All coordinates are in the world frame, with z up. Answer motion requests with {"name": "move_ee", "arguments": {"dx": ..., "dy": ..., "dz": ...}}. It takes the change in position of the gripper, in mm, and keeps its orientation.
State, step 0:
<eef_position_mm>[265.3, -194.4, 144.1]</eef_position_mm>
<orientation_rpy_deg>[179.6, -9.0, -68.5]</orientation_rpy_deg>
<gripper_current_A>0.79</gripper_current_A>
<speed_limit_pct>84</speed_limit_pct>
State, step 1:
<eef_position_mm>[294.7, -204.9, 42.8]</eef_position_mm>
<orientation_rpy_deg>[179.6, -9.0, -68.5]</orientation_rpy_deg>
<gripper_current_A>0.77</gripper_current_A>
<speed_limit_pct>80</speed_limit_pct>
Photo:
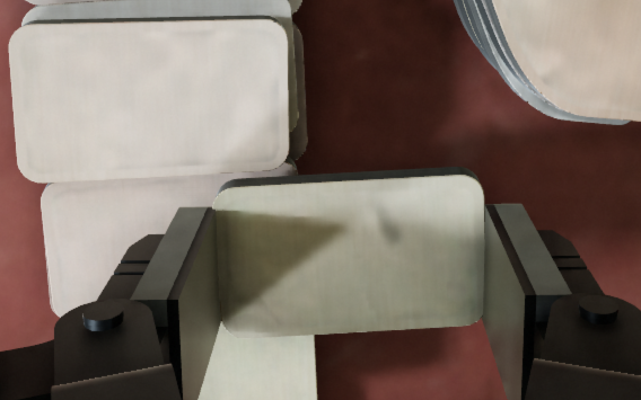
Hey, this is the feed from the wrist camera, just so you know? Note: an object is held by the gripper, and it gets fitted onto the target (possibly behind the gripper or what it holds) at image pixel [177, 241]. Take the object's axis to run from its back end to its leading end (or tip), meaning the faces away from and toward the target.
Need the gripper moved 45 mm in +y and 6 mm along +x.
{"name": "move_ee", "arguments": {"dx": 6.0, "dy": 45.0, "dz": 0.0}}
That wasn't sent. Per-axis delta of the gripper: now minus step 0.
[29.4, -10.5, -101.3]
